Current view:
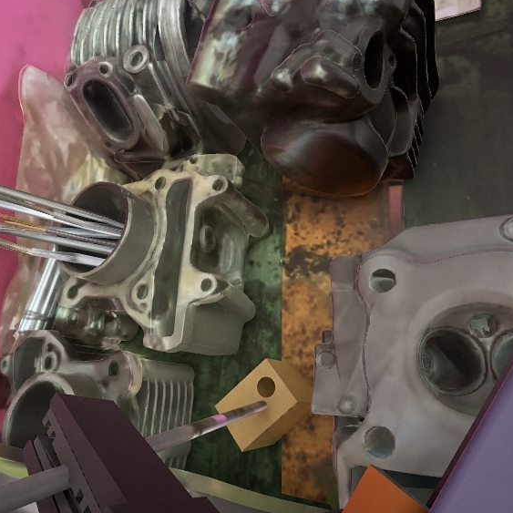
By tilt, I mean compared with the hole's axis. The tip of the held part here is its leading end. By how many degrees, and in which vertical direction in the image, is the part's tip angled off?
5° up
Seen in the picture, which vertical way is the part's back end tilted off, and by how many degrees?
Down, 5°
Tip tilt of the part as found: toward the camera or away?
As found, the tip is tilted 8° away from the camera.
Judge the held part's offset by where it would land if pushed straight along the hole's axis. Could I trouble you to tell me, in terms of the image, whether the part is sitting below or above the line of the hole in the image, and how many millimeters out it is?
Below, 9.3 mm
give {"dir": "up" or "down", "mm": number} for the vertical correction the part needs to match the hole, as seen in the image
{"dir": "up", "mm": 9.3}
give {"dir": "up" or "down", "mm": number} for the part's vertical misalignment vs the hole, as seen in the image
{"dir": "down", "mm": 9.3}
